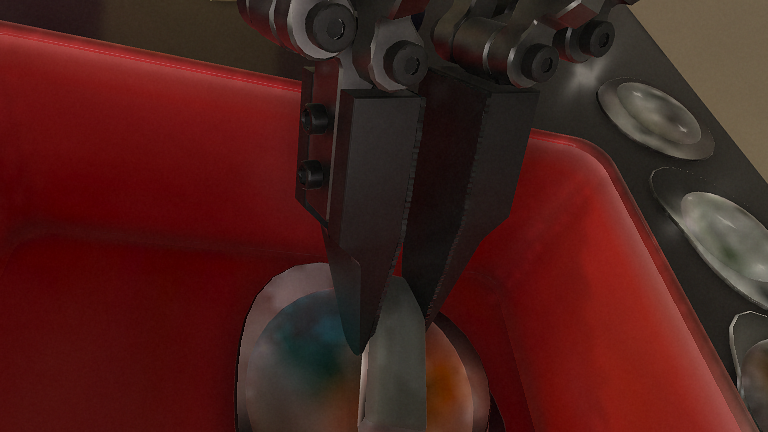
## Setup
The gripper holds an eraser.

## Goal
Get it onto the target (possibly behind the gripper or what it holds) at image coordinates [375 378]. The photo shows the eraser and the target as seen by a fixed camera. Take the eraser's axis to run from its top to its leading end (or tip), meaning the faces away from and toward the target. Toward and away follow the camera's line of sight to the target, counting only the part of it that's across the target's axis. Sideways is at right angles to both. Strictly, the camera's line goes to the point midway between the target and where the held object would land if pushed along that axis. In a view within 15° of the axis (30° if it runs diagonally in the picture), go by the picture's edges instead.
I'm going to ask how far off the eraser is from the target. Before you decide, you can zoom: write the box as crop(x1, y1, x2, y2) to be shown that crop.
crop(230, 122, 540, 432)
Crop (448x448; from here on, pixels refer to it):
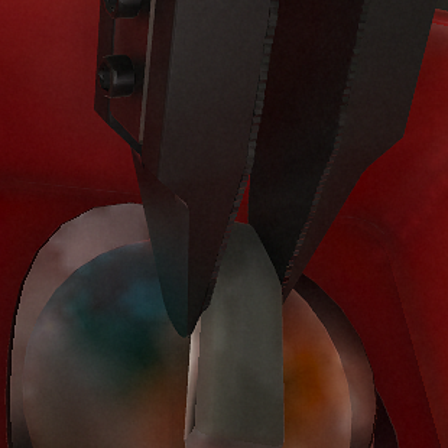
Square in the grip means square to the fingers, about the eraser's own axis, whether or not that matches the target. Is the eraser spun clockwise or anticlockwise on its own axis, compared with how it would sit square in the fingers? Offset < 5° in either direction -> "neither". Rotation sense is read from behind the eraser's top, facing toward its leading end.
Clockwise
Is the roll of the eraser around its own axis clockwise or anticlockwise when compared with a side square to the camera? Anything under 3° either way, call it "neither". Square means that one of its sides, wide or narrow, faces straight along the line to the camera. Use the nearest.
Anticlockwise
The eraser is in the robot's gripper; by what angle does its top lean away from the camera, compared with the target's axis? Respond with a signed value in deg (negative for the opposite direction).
-1
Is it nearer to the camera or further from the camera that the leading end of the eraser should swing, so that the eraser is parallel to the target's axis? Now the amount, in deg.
Nearer, 1°
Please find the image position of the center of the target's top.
(210, 370)
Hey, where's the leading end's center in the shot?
(227, 346)
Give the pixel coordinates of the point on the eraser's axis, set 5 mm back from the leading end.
(237, 332)
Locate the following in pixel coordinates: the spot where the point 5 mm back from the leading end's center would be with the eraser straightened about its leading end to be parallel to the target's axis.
(237, 331)
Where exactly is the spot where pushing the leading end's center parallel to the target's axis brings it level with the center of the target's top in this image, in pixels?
(210, 371)
